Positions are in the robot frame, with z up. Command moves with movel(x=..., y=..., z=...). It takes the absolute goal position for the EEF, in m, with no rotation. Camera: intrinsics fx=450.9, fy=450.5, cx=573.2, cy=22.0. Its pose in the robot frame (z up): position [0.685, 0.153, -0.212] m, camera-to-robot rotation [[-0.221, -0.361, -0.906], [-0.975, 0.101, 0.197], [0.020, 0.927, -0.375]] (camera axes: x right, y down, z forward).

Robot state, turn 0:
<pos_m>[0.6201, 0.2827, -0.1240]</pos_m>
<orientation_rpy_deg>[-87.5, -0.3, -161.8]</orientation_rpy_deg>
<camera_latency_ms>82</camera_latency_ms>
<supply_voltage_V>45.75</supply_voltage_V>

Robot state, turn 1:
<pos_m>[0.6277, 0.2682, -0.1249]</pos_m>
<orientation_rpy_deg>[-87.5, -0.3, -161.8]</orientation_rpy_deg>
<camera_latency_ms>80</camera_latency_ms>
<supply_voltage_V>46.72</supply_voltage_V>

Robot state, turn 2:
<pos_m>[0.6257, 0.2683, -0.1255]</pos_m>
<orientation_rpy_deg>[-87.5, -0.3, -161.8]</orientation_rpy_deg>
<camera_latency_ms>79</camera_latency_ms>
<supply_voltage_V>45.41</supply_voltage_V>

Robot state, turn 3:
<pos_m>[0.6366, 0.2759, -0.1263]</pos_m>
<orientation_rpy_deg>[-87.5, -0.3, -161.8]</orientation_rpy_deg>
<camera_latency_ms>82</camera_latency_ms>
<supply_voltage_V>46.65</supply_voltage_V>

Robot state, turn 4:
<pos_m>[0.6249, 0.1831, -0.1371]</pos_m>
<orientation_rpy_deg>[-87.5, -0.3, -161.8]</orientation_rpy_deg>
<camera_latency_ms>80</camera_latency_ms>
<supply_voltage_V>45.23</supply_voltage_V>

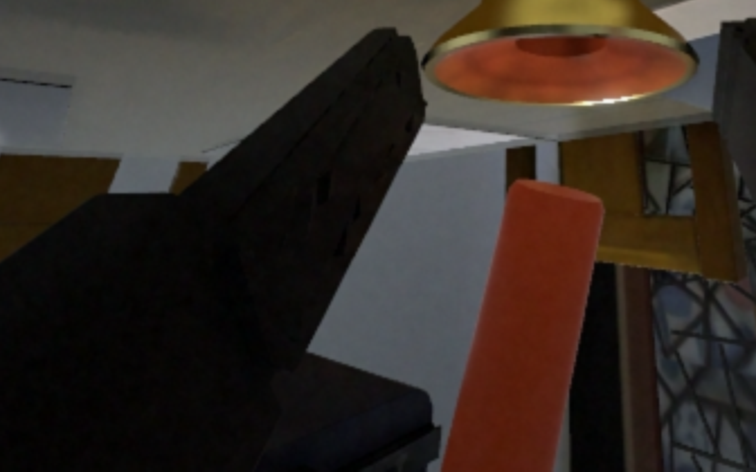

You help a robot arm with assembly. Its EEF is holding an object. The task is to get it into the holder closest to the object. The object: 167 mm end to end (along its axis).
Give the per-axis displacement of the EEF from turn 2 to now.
[-0.0008, -0.0852, -0.0116]

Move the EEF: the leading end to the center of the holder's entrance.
movel(x=0.6248, y=0.1826, z=-0.1506)
